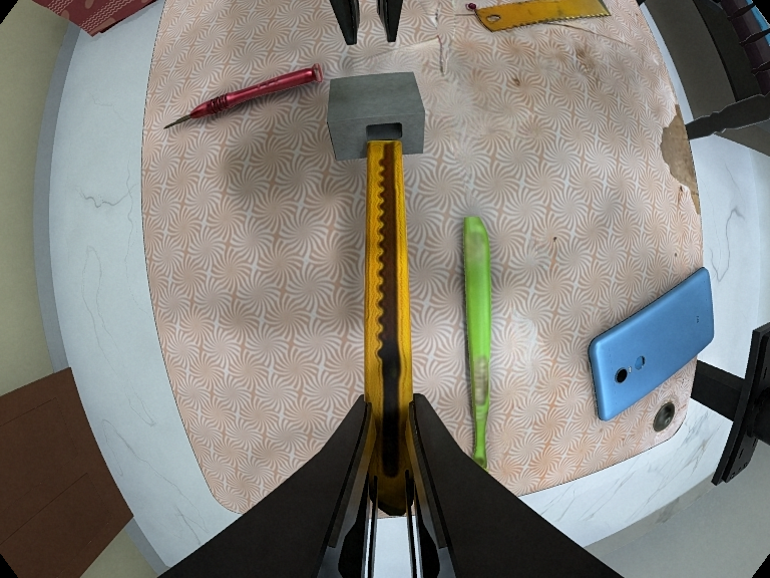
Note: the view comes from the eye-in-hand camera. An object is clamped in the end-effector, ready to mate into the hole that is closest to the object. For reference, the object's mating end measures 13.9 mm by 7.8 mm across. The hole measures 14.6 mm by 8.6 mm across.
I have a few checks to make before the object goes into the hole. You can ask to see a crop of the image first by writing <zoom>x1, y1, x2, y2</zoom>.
<zoom>280, 90, 460, 270</zoom>
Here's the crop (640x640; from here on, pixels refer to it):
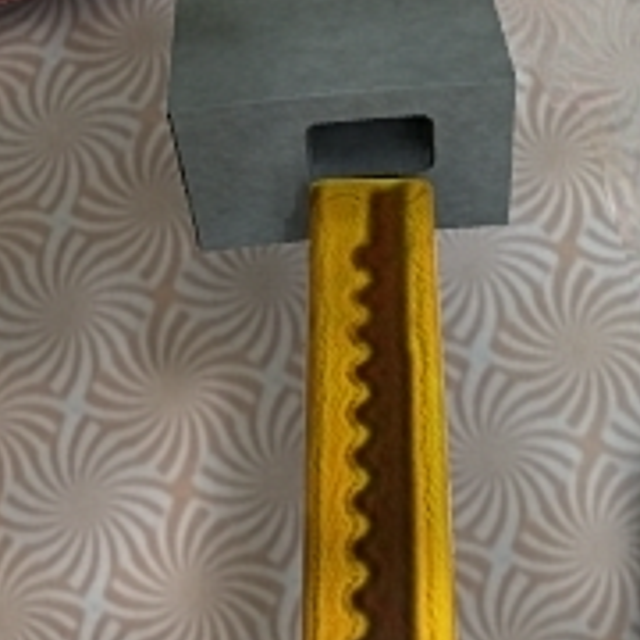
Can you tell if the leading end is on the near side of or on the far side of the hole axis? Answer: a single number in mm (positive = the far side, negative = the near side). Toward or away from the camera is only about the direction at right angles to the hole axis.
5.3
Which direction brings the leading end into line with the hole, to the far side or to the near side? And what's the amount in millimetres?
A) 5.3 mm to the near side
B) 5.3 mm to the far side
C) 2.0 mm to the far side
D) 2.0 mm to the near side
A
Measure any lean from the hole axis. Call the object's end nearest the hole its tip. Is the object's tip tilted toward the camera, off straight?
Yes.
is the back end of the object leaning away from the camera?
yes
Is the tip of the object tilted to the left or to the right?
The tip is tilted to the right.
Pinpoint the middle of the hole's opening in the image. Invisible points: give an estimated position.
[370, 147]
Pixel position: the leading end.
[370, 197]
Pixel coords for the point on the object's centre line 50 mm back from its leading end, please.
[377, 585]
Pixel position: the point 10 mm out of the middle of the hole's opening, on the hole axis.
[377, 204]
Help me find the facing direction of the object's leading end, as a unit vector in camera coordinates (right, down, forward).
[-0.01, -0.94, 0.34]
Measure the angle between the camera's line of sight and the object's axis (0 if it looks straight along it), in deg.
45°
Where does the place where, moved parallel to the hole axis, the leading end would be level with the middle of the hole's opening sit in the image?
[369, 182]
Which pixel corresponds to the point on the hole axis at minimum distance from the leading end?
[372, 162]
